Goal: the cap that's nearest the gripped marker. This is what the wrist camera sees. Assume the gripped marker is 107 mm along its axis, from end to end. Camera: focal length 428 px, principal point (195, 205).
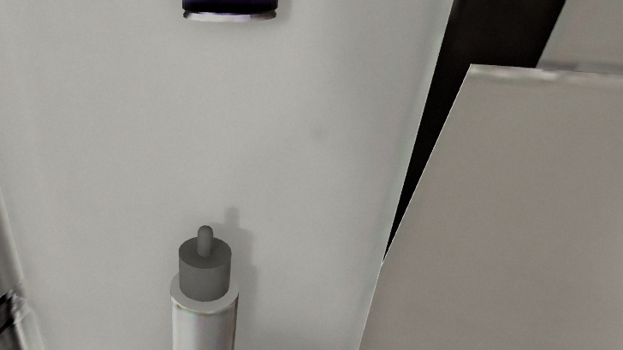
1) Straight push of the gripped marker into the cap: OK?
Not yet. Shift the gripped marker 3 mm right and 4 mm to the far side. Then guide it straight in.
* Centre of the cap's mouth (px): (229, 15)
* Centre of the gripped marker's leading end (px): (205, 226)
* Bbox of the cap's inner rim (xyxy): [191, 11, 268, 21]
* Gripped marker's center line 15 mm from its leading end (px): (204, 292)
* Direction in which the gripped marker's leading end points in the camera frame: [0.01, -0.85, -0.52]
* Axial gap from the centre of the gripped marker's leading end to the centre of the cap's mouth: 32 mm
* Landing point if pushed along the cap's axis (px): (206, 19)
